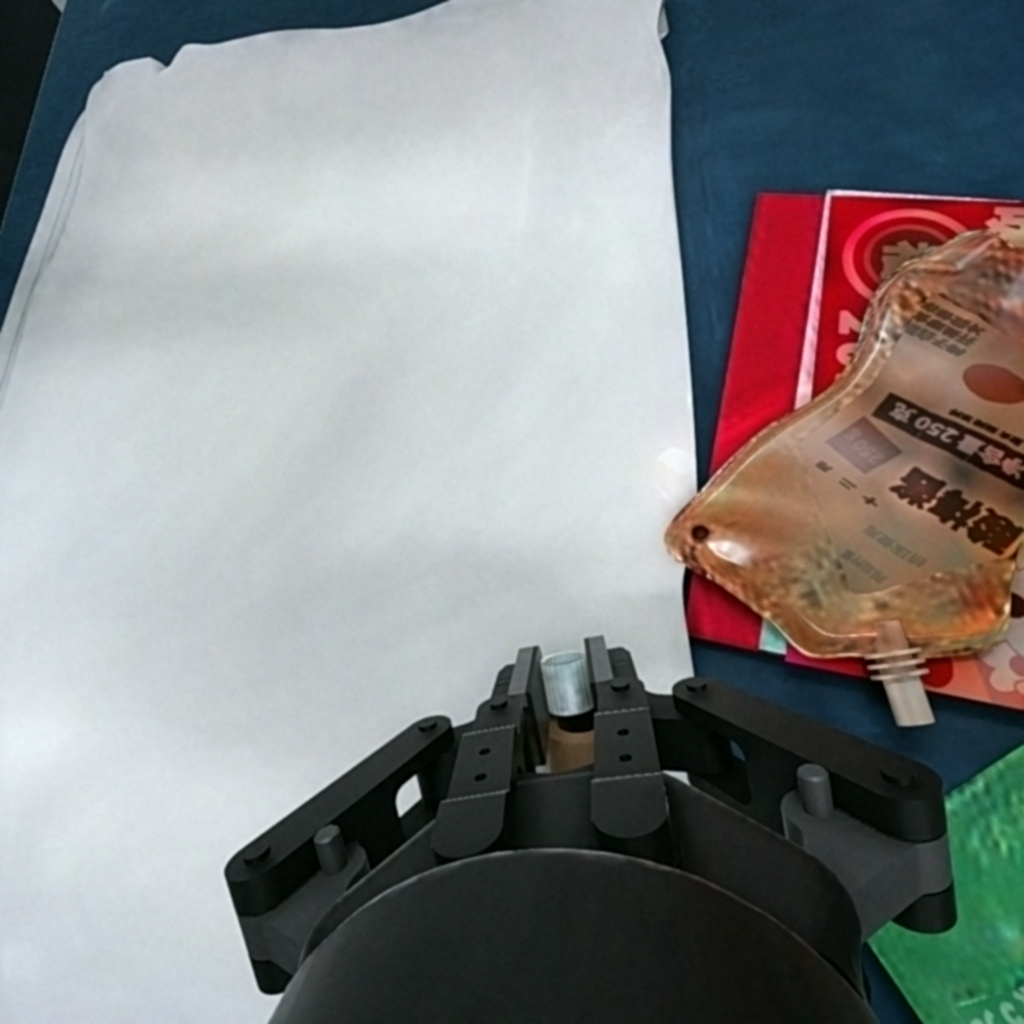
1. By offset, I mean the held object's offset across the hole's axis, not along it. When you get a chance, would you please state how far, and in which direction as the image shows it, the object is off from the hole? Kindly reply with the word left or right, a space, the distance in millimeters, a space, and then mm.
left 2.3 mm

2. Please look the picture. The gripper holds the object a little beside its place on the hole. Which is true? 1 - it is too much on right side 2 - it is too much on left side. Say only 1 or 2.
2

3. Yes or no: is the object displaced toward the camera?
No

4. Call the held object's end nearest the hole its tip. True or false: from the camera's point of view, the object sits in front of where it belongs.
False

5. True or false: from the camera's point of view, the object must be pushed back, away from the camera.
False

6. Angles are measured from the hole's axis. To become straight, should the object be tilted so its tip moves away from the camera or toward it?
It should be tilted so its tip moves away from the camera.

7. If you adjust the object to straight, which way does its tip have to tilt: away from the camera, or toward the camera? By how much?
Away from the camera, 8 degrees
